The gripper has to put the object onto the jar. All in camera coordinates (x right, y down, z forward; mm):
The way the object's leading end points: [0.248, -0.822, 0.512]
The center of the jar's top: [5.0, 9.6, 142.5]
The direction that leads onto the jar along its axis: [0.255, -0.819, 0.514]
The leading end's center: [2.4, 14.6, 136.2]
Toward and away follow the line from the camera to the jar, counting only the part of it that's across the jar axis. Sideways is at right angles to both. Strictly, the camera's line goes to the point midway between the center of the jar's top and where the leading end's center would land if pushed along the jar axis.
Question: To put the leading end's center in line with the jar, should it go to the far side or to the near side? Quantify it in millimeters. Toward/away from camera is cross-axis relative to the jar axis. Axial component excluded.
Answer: 2.7 mm to the far side
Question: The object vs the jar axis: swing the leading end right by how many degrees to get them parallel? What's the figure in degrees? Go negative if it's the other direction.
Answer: 0
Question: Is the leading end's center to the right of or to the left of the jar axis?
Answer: Left
